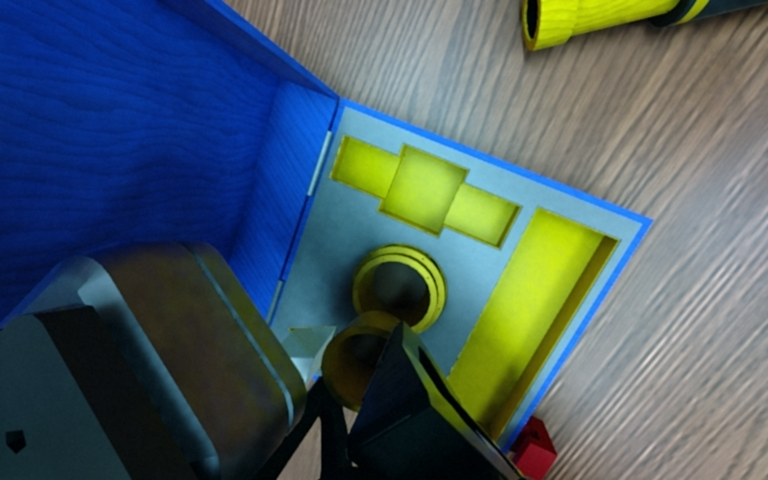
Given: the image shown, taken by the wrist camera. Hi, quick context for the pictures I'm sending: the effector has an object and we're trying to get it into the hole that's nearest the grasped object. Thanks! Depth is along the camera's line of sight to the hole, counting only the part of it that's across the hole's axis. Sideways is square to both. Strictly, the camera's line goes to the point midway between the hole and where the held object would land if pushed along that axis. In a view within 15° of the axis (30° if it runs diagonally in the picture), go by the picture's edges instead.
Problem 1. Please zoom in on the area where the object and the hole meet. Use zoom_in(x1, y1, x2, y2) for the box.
zoom_in(290, 190, 510, 410)
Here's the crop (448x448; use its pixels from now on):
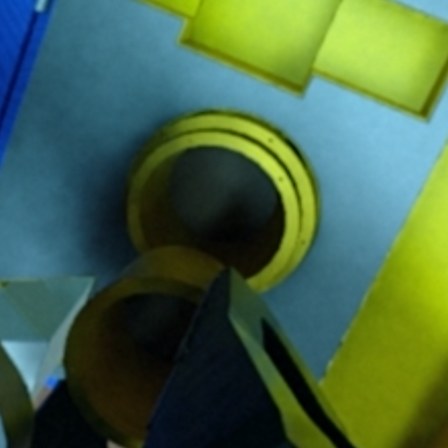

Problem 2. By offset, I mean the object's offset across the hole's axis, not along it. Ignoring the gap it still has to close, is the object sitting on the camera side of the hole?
No

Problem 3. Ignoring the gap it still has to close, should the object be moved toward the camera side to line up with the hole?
Yes

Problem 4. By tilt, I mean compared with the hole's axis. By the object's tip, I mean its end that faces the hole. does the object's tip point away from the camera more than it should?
yes

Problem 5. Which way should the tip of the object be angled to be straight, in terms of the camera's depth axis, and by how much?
Toward the camera, 3°

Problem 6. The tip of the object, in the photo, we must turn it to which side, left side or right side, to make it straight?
right

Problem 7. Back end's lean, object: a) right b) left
a
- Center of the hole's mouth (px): (211, 216)
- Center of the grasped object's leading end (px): (178, 306)
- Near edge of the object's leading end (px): (201, 249)
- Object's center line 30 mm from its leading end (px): (157, 369)
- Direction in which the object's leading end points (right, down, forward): [0.13, -0.14, 0.98]
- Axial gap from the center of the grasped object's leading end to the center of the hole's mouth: 19.5 mm
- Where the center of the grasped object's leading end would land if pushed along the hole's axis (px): (191, 273)
